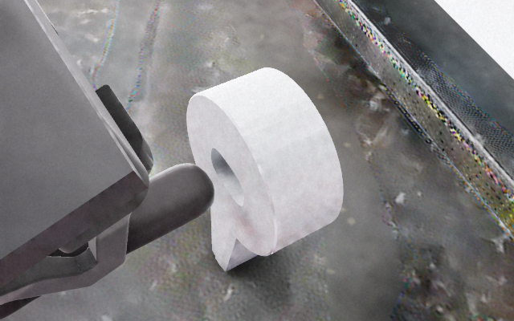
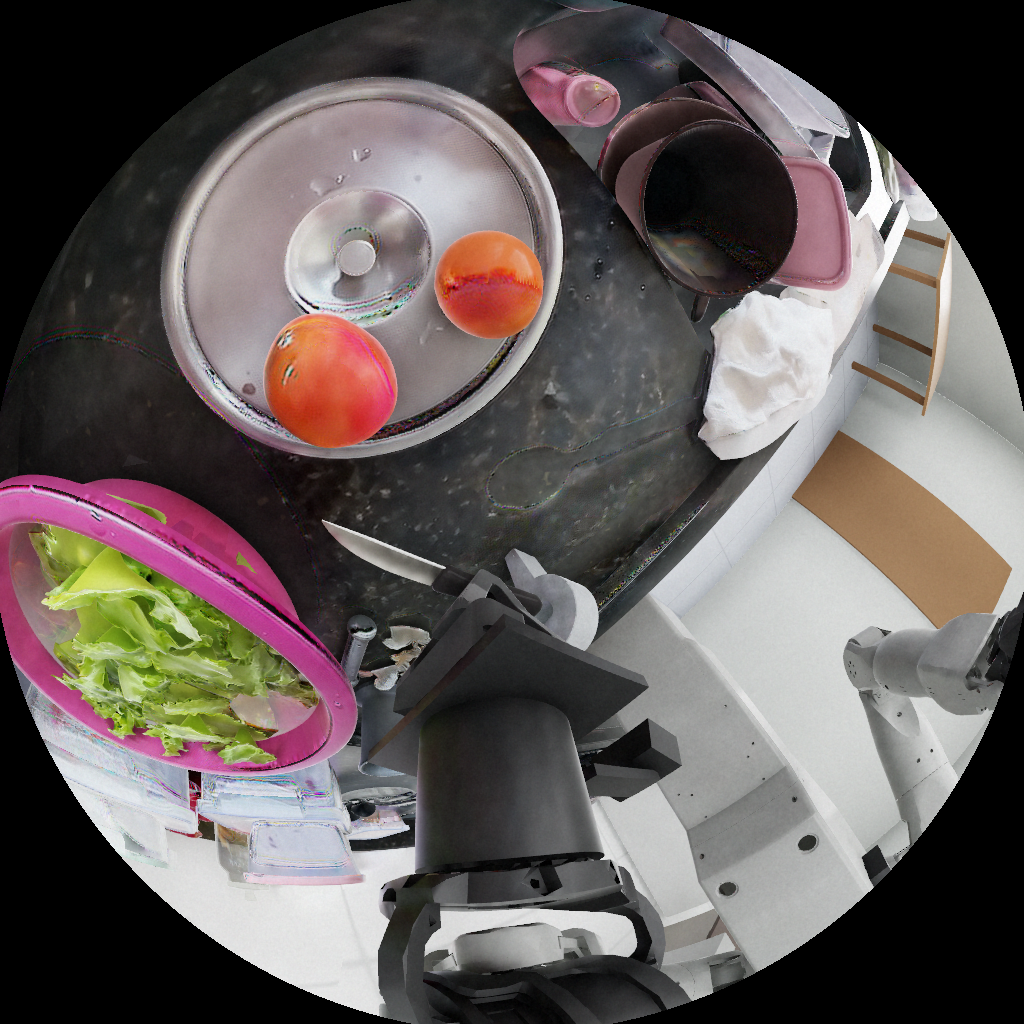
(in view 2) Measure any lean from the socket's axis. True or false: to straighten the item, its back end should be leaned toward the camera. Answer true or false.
true
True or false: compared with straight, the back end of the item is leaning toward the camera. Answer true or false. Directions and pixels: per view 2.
false
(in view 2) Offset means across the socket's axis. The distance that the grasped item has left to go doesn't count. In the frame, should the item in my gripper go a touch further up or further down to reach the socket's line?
down
